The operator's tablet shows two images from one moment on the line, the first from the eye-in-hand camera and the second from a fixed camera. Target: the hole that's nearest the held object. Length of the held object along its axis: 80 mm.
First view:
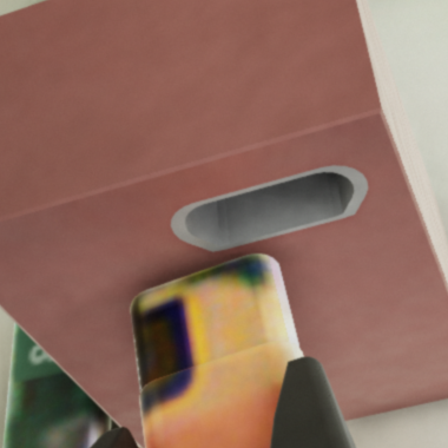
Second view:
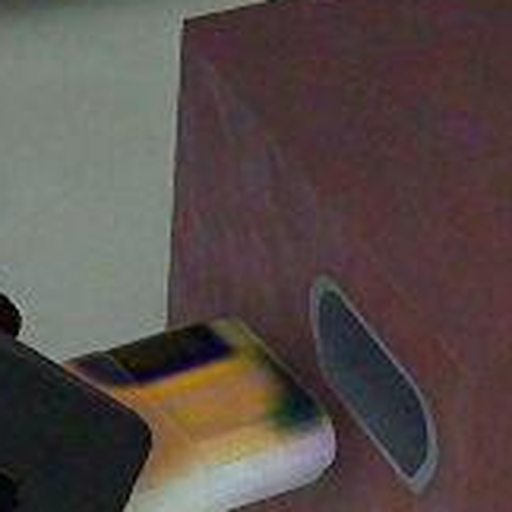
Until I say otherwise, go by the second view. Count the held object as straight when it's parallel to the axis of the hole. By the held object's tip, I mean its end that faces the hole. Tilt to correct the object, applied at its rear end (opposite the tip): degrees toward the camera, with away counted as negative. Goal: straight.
-4°
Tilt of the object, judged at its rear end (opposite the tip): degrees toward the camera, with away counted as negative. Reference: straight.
4°
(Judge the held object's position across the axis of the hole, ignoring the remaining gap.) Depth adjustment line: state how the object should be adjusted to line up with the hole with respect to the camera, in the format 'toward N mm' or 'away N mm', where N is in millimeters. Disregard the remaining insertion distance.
toward 15.9 mm
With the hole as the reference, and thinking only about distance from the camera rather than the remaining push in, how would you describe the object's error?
Further from the camera than the target
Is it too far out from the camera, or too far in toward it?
Too far out from the camera, 15.9 mm.
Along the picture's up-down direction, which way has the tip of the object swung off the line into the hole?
Upward
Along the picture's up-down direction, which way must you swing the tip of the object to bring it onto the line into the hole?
Downward
